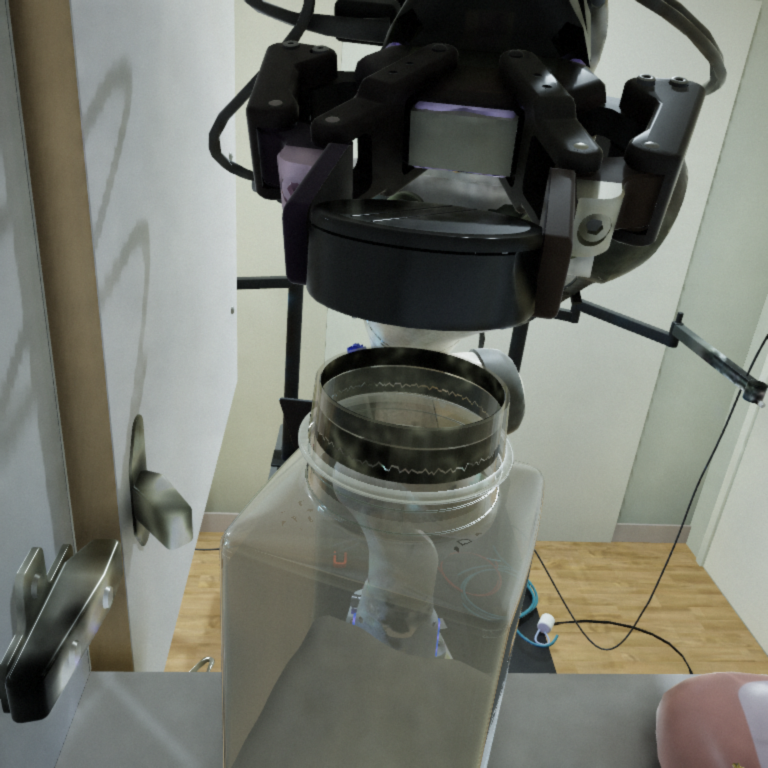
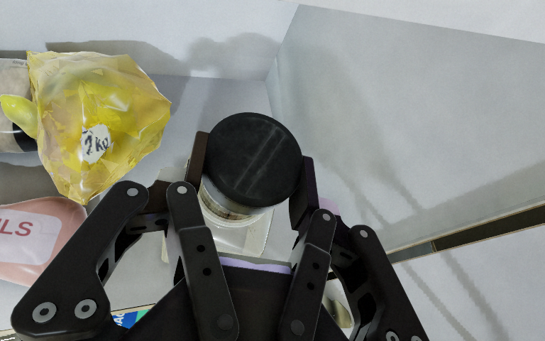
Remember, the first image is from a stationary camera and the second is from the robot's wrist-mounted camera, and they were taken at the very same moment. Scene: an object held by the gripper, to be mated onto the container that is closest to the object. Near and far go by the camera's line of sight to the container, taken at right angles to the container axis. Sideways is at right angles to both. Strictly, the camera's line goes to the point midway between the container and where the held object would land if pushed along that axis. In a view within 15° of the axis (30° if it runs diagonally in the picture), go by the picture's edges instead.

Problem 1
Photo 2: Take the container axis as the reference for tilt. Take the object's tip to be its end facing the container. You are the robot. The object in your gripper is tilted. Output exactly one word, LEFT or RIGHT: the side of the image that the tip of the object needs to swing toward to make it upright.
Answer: RIGHT
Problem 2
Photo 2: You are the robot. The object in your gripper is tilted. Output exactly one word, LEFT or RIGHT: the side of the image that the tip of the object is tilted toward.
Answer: LEFT
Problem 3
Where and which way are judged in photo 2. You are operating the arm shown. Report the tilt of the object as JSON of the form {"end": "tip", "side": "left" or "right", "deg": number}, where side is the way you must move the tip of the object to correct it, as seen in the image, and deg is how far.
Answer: {"end": "tip", "side": "right", "deg": 1.9}
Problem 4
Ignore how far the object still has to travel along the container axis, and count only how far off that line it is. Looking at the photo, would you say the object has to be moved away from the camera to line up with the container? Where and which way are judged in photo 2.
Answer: Yes
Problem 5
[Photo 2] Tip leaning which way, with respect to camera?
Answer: Away from the camera.
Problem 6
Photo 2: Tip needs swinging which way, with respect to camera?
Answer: Toward the camera.
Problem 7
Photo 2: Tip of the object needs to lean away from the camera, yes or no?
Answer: No
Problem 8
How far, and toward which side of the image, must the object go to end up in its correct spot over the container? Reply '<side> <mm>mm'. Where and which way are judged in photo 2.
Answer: left 2.3mm
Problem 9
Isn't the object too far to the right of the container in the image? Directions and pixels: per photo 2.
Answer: Yes
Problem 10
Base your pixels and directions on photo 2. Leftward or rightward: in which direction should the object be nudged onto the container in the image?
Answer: Leftward
